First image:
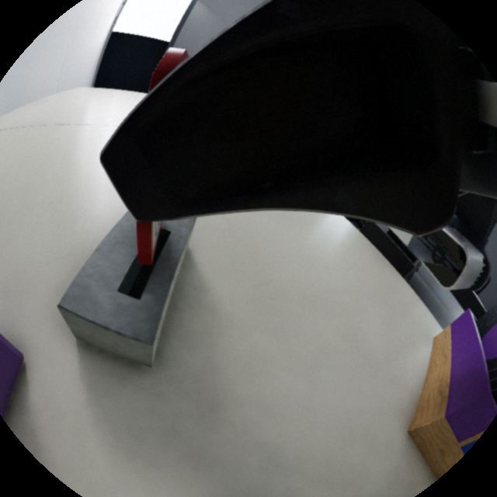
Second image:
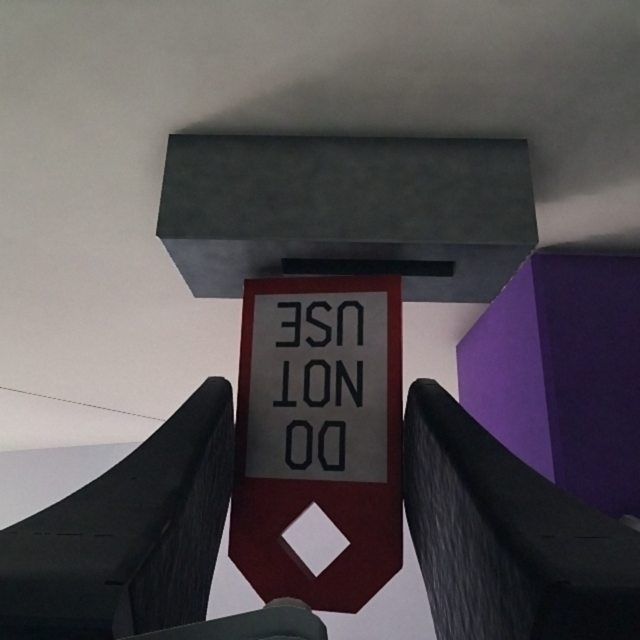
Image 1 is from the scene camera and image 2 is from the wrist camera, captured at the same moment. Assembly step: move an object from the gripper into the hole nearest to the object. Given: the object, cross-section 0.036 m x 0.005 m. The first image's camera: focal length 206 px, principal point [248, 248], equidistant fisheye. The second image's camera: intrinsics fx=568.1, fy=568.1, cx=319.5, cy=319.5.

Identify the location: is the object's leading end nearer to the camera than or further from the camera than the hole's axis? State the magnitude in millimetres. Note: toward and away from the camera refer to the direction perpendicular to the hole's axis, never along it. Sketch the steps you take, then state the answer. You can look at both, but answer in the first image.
The first image: leading end at [153, 235], hole at [147, 256]
The second image: leading end at [322, 279], hole at [369, 267]
Let g be the gap along the axis, d the offset away from the first image's camera, and s the offset to the right in the first image
s ≈ 1.2 mm
In the first image it looks 9.2 mm out along the axis: 0.7 g + 0.71 d - 0.01 s = 9.2
In the second image it looks -10.7 mm across the axis (right is positive): -0.98 d - 0.2 s = -10.7
Solving: g = 2.3 mm, d = 10.7 mm
Answer: 10.7 mm further
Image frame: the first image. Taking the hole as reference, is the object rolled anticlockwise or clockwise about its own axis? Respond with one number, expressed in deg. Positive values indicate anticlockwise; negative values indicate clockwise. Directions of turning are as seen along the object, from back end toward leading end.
11
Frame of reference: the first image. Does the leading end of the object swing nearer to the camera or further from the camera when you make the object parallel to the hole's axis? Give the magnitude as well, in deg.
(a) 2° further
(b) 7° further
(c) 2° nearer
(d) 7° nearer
a
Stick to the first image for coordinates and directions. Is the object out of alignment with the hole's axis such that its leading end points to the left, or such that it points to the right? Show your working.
Leading end at [153, 235]
50 mm back along its center line: [166, 109]
If it were straight, that would be at [183, 113]
The difference has a component of 16.9 px to the left
At about 3.07 px/mm, that's 16.9 / 3.07 = 5.5 mm
Its back end leans asin(5.5 / 50) = 6° that way, so its leading end points to the right
Answer: right
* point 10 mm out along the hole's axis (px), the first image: [149, 237]
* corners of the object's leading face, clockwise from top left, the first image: [155, 212], [164, 213], [151, 266], [138, 264]
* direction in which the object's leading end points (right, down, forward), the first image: [-0.29, 0.76, 0.59]
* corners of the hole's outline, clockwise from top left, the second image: [280, 258], [461, 261], [453, 276], [283, 273]
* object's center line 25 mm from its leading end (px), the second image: [319, 389]
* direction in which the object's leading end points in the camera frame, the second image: [0.03, -0.98, 0.22]
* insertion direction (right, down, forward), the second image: [0.02, -0.94, 0.33]
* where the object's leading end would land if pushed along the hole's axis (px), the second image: [322, 270]
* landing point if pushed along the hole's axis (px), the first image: [152, 239]
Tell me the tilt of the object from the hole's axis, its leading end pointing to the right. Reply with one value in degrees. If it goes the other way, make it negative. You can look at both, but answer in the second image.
1
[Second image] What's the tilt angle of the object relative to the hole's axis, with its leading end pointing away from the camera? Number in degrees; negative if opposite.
-7
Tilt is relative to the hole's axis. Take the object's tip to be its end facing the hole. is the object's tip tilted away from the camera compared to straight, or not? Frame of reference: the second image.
no
